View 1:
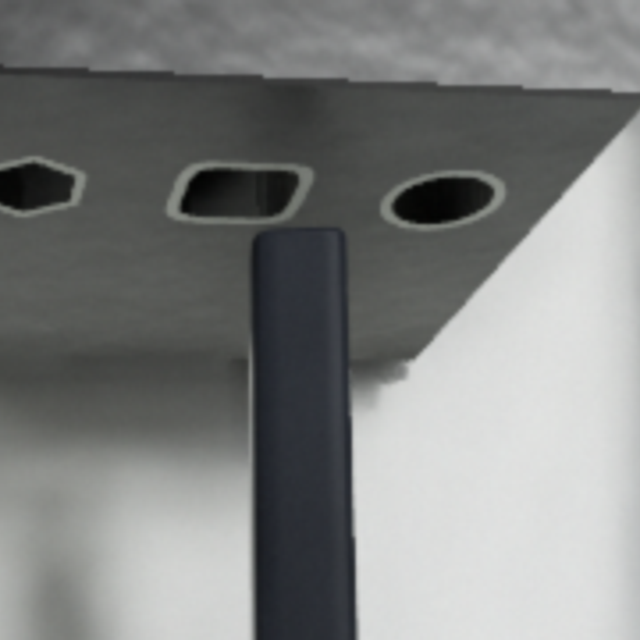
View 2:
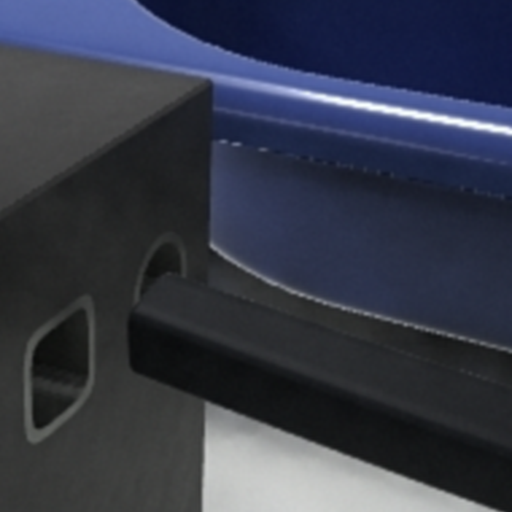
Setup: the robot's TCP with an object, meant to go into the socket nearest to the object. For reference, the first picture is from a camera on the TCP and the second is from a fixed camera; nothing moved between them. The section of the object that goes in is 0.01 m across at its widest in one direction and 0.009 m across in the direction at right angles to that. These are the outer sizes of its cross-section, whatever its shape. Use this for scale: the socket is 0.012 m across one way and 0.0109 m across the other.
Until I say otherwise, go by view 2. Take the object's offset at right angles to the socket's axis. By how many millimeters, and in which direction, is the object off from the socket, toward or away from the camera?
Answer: 1.2 mm away from the camera
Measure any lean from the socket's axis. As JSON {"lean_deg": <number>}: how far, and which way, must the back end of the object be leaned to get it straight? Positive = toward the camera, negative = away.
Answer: {"lean_deg": 3}
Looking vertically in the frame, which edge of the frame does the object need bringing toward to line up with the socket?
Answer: The bottom edge
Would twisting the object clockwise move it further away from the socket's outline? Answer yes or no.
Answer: No
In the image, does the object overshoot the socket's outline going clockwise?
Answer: No.
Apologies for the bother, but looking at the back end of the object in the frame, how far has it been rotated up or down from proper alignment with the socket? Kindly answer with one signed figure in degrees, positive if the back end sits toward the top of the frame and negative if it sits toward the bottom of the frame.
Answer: -4°
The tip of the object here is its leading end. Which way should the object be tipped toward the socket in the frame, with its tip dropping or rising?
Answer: dropping
